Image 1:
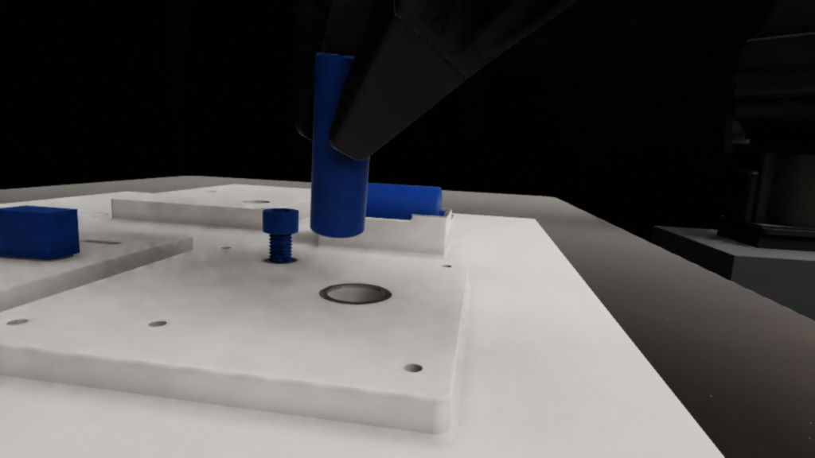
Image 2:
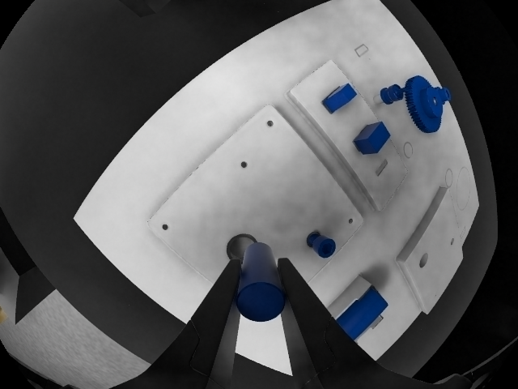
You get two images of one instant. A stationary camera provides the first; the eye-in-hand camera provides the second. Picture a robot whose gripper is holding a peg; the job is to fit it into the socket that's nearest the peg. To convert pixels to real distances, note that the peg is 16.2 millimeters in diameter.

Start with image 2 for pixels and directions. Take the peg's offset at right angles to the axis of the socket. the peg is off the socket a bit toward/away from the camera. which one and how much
toward, 0.7 mm
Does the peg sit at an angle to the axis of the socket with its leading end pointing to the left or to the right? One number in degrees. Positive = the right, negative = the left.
8.2
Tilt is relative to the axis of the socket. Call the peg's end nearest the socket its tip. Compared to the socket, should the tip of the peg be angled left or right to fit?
Left.
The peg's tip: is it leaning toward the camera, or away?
away
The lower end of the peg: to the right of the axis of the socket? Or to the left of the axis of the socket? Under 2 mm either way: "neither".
Right
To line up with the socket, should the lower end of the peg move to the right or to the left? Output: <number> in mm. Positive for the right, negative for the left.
-7.3
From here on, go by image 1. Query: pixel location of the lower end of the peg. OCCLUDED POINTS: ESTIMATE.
(337, 228)
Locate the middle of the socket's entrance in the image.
(356, 293)
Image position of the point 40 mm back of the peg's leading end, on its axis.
(344, 90)
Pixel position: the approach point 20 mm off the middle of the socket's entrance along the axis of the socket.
(358, 227)
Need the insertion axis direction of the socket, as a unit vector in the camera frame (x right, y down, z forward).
[-0.05, 0.99, 0.16]
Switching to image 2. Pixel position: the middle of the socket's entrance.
(242, 249)
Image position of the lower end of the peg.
(258, 256)
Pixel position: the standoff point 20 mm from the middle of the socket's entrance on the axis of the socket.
(247, 263)
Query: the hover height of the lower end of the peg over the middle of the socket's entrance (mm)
18.6 mm
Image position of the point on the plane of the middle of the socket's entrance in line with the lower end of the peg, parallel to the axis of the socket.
(253, 244)
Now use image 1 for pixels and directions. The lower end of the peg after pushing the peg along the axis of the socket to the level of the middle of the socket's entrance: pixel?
(335, 288)
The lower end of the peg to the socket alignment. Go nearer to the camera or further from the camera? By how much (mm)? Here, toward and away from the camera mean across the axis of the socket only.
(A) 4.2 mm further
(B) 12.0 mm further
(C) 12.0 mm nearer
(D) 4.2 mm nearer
D
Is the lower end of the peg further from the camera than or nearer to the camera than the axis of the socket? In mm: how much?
Further, 4.2 mm
